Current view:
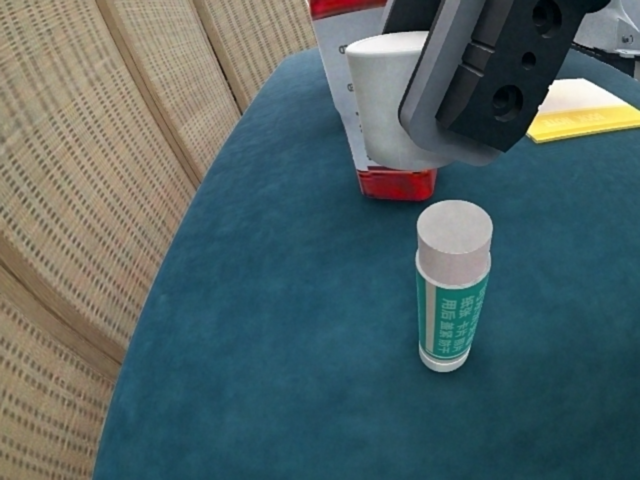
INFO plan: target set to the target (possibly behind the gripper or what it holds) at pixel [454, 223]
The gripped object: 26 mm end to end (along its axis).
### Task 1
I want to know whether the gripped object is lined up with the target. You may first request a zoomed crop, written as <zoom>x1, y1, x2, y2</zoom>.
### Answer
<zoom>260, 0, 570, 310</zoom>
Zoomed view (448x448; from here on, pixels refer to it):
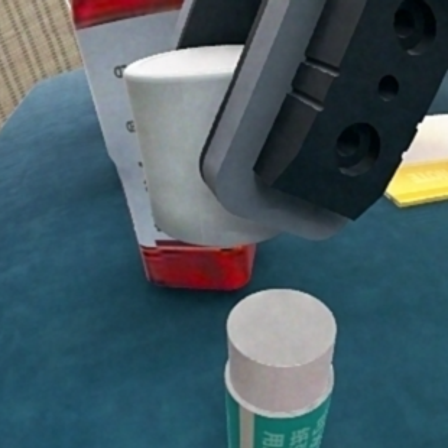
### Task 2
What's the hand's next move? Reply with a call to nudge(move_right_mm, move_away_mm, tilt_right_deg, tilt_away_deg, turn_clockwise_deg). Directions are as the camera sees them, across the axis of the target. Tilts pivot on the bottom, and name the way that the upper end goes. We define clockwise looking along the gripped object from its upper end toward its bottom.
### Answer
nudge(9.3, -4.2, -2, 0, 0)
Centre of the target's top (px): [281, 323]
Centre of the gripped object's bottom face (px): [224, 207]
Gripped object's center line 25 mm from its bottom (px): [207, 63]
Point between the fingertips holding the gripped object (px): [243, 132]
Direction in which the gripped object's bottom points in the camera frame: [0.24, 0.70, 0.68]
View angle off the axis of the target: 47°
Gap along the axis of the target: 24 mm
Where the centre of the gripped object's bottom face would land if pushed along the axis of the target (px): [235, 310]
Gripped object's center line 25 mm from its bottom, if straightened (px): [200, 64]
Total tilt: 2°
